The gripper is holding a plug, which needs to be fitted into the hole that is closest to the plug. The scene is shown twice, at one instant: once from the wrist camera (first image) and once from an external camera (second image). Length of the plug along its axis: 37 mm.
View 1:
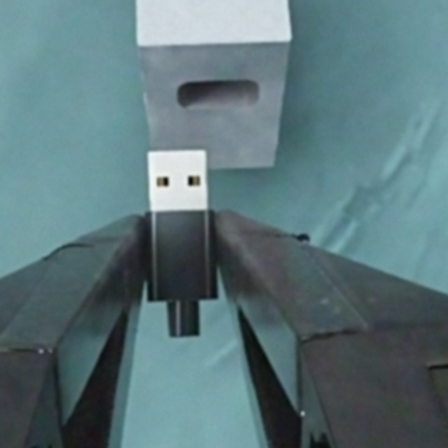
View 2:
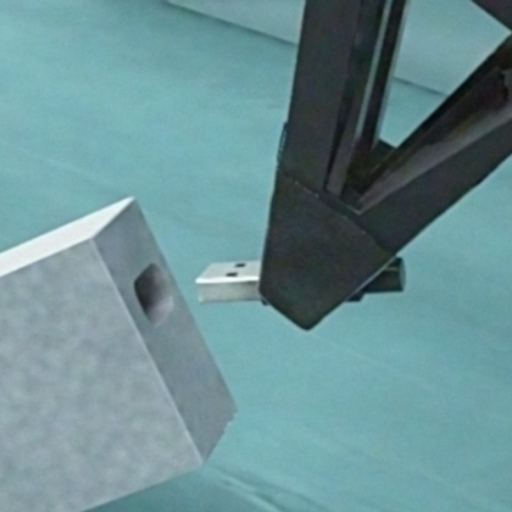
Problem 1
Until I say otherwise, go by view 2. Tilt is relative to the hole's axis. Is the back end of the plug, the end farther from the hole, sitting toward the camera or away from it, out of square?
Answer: Away from it

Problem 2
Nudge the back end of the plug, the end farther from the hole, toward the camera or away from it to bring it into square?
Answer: Toward the camera

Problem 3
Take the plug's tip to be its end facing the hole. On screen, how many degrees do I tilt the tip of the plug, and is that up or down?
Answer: 18.9°, down

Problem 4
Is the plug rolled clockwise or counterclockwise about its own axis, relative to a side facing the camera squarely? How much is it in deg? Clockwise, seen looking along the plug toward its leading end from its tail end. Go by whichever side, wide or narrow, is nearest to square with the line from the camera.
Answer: 15.3° counterclockwise

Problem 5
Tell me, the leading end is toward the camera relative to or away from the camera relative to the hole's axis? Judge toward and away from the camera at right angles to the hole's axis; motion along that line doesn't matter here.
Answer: Toward

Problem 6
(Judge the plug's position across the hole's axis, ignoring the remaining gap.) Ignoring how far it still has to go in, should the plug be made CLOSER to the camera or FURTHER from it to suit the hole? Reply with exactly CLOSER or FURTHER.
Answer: FURTHER

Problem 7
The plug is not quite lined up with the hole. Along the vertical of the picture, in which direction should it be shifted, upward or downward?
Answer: Upward

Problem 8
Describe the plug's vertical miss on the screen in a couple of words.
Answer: Too far down
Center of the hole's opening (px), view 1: (218, 95)
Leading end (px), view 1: (177, 153)
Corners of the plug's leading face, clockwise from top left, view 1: (147, 152), (207, 150), (206, 155), (148, 156)
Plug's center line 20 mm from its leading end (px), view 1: (181, 252)
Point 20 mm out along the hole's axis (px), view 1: (223, 178)
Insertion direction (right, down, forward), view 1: [-0.06, -0.92, 0.39]
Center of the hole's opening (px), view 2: (154, 294)
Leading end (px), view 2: (205, 283)
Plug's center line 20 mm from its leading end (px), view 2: (311, 278)
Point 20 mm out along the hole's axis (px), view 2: (245, 257)
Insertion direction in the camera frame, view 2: [-0.88, 0.32, 0.34]
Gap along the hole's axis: 14 mm
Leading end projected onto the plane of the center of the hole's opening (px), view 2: (141, 309)
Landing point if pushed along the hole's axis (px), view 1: (175, 96)
